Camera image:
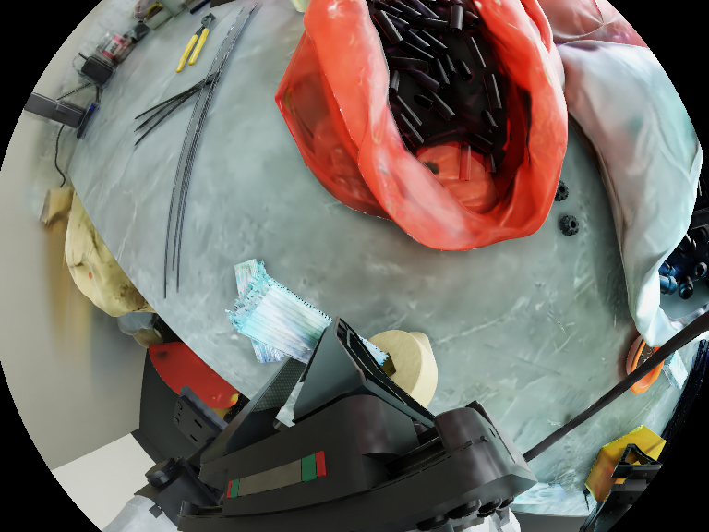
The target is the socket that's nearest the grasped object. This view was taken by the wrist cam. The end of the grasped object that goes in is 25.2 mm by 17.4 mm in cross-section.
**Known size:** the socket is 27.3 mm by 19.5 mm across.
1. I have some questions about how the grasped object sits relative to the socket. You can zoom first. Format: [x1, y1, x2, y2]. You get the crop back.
[260, 270, 440, 450]
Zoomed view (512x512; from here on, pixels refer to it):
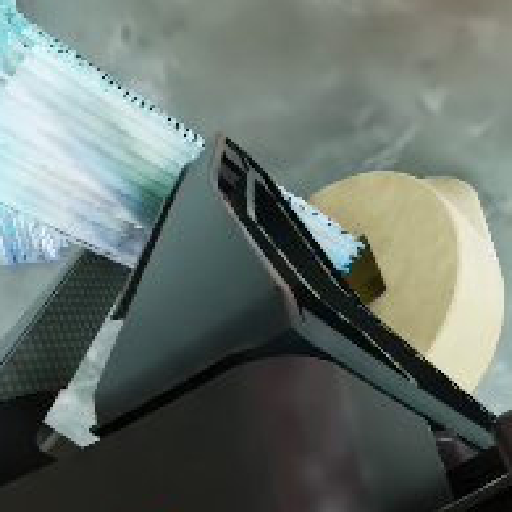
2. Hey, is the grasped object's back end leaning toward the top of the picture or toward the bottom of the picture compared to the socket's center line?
down
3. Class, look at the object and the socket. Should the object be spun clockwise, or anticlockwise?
clockwise
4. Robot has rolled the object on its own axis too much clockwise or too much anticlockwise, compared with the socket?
anticlockwise
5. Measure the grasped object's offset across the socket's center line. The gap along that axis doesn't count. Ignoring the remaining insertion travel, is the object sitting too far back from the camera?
Yes.
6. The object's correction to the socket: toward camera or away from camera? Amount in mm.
Toward camera, 4 mm.
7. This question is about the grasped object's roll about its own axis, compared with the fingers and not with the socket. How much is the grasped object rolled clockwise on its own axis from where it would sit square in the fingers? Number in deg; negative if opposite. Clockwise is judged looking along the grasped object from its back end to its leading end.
-23
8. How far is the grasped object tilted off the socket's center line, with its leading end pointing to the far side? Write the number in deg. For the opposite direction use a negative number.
13
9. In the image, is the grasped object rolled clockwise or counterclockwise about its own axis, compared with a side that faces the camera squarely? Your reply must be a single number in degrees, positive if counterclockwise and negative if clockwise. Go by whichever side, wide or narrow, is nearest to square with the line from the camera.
-12
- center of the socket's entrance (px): (329, 293)
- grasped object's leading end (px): (315, 273)
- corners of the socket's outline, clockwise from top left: (277, 295), (364, 232), (389, 289), (293, 354)
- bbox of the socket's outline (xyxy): [277, 232, 389, 354]
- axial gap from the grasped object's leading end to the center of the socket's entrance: 3 mm
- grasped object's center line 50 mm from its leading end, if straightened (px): (163, 157)
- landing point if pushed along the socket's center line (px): (324, 279)
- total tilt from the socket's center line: 15°
